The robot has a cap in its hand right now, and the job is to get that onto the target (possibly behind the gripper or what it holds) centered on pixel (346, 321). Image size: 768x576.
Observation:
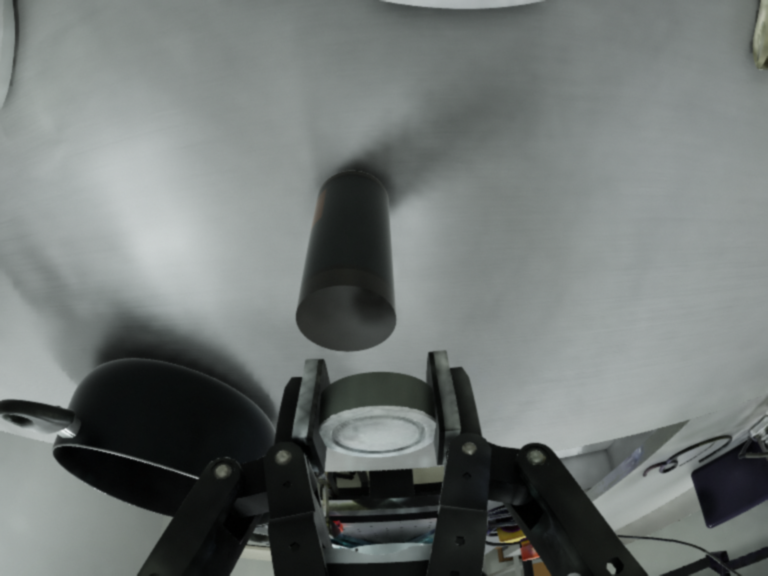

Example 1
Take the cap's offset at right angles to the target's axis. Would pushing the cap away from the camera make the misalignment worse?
Yes

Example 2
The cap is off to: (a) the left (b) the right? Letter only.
b
